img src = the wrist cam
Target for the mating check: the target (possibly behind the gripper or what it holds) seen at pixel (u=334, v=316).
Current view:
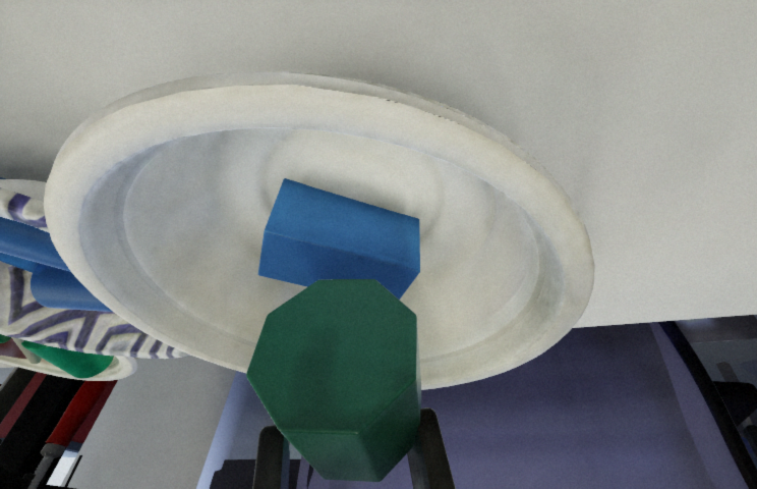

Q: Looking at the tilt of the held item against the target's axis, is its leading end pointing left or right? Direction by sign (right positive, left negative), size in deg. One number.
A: +1
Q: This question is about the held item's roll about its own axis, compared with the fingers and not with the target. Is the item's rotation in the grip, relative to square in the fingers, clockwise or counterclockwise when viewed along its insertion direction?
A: Counterclockwise
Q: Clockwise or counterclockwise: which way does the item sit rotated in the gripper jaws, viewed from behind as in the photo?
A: Counterclockwise
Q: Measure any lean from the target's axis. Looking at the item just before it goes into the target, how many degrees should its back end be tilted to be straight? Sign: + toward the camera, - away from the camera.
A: -5°
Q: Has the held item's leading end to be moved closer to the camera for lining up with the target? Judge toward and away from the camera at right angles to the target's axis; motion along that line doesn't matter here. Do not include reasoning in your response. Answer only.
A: No
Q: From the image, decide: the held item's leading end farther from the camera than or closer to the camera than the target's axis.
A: Closer
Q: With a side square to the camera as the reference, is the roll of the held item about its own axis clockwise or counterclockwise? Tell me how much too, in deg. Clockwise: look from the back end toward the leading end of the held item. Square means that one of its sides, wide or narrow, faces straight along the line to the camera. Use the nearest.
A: Counterclockwise, 13 degrees
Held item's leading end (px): (357,318)
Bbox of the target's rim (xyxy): [83, 128, 565, 387]
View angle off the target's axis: 63 degrees
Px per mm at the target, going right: 3.1
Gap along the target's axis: 3.2 mm
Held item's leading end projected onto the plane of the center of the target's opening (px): (359,309)
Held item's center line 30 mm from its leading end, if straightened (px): (344,424)
